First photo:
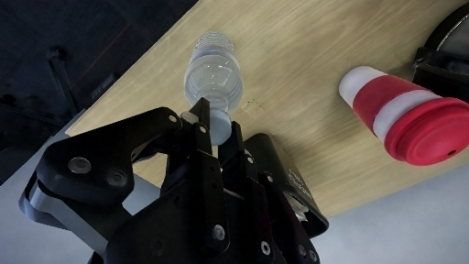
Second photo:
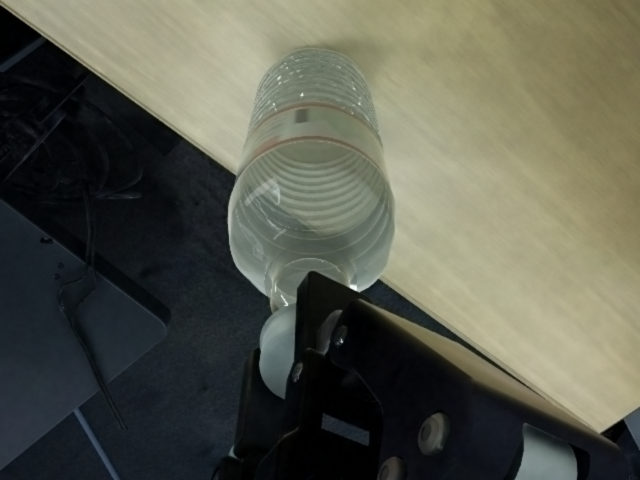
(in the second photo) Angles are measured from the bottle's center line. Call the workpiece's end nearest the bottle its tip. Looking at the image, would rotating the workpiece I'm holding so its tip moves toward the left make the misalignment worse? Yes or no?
No
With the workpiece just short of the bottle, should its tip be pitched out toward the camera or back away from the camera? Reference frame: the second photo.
Out toward the camera
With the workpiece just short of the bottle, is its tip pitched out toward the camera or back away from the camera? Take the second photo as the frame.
Back away from the camera
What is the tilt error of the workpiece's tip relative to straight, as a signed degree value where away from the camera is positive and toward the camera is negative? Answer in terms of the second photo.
+3°
